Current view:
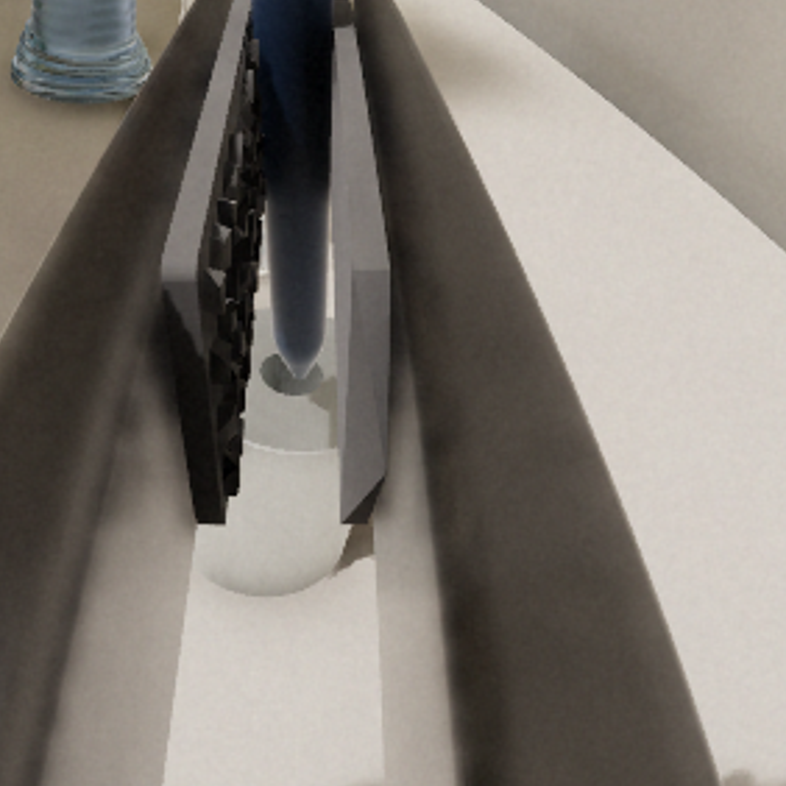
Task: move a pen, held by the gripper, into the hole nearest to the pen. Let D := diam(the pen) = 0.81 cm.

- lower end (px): (299, 377)
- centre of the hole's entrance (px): (291, 373)
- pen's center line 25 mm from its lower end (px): (298, 286)
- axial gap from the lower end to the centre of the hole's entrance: 7.3 mm
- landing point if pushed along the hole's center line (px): (293, 407)
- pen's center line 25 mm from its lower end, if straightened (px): (324, 255)
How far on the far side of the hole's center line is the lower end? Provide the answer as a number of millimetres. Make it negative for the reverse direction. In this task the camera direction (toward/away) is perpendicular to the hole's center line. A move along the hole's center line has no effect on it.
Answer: -8.3
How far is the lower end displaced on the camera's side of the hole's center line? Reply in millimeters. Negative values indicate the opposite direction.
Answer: 8.3
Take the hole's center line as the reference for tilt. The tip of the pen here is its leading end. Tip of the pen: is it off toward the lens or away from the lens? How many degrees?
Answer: Away from the lens, 16°
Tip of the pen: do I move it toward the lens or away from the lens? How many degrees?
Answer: Toward the lens, 16°
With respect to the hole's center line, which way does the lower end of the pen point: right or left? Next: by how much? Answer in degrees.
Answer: 6° right
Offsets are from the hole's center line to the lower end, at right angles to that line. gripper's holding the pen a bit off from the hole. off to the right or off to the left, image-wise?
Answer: to the right
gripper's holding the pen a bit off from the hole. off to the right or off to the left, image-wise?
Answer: to the right
